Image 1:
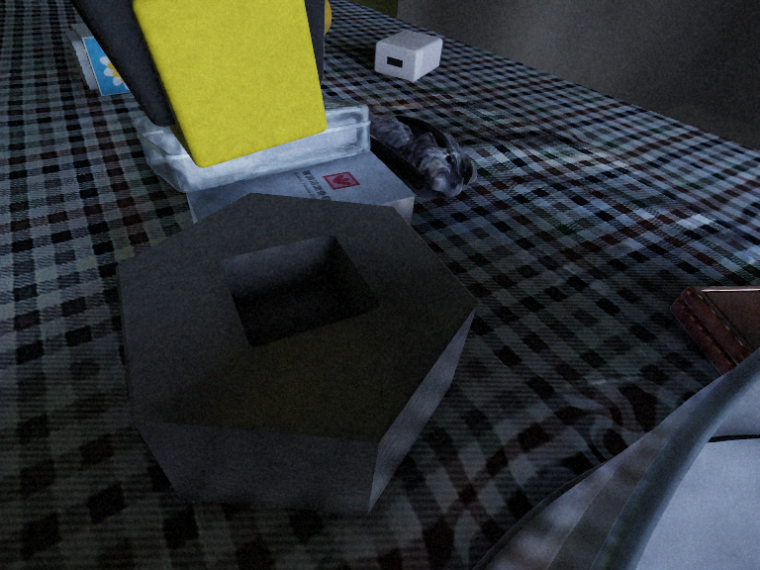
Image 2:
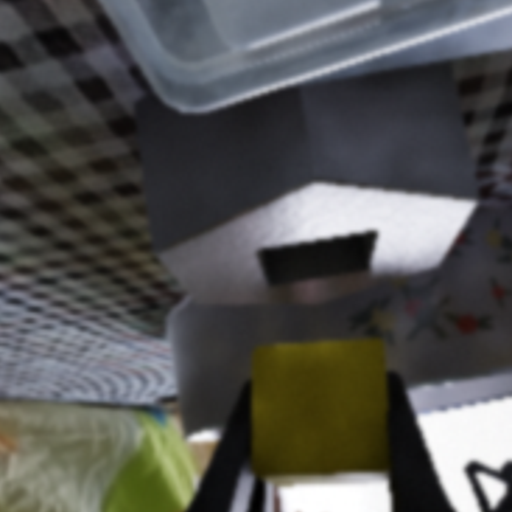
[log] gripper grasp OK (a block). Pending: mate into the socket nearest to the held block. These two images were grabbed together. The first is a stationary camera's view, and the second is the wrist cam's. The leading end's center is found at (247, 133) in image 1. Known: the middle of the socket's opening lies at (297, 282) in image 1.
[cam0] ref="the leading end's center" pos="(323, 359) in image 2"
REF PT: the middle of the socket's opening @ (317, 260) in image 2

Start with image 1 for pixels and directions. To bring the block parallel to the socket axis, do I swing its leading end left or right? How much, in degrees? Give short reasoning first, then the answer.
Leading end at (247, 133)
20 mm back along its center line: (216, 27)
If it were straight, that would be at (233, 29)
The difference has a component of 17.8 px left
At about 5.64 px/mm, that's 17.8 / 5.64 = 3.2 mm
Its back end leans asin(3.2 / 20) = 9° that way, so its leading end points right
So: Left, 9 deg
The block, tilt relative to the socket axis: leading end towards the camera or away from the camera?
Towards
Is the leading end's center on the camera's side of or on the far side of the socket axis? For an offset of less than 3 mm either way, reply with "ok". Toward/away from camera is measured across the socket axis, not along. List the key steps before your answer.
Image 1: leading end at (247, 133), socket at (297, 282)
Image 2: leading end at (323, 359), socket at (317, 260)
Let g be the gap along the axis, d the offset away from image 1's camera, and s the offset to the right in image 1
s ≈ -7.6 mm
In image 1 it looks 33.0 mm out along the axis: 0.73 g + 0.68 d + 0.03 s = 33.0
In image 2 it looks 21.9 mm out along the axis: 0.94 g - 0.32 d + 0.09 s = 21.9
Solving: g = 29.8 mm, d = 16.9 mm
So: Far side
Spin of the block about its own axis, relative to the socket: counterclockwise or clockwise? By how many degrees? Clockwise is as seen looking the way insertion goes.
Counterclockwise, 5 deg
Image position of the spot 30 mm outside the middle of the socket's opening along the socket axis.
(289, 169)
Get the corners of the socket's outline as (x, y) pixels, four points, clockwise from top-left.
(218, 259), (332, 233), (382, 307), (250, 348)
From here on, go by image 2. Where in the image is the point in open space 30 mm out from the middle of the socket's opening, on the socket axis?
(336, 370)
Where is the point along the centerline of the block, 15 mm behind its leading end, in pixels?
(325, 425)
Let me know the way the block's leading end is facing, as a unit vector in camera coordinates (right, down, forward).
[-0.03, -0.96, 0.27]
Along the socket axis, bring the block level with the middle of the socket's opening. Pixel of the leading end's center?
(302, 236)
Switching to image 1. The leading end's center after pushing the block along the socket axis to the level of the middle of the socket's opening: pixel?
(262, 242)
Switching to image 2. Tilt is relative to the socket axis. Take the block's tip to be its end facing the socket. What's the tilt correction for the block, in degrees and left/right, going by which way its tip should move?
7° left
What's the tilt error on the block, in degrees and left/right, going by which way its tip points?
7° right
